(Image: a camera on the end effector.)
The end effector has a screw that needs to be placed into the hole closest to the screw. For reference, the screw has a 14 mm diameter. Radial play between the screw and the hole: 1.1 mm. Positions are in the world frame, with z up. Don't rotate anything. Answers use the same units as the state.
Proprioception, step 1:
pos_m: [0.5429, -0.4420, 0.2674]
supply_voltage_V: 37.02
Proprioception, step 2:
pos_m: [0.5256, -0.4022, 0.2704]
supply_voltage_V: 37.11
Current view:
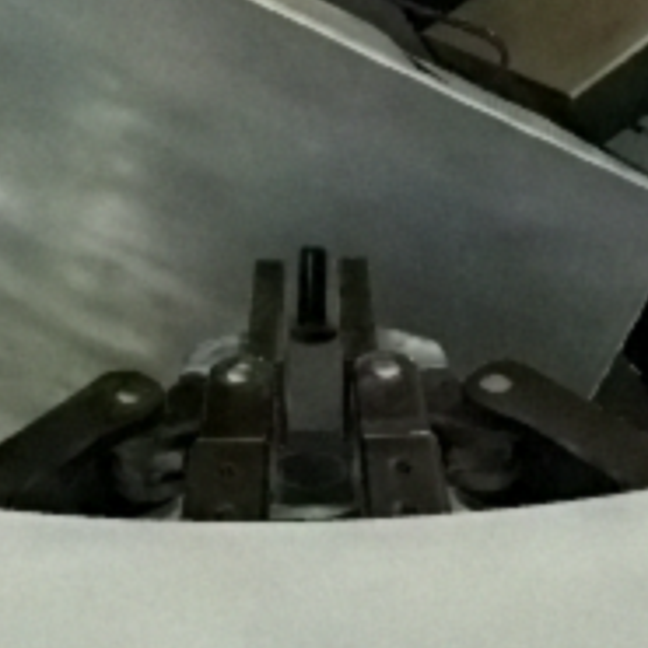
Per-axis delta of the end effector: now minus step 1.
[-0.0173, 0.0398, 0.0030]

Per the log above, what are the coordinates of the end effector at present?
[0.5256, -0.4022, 0.2704]
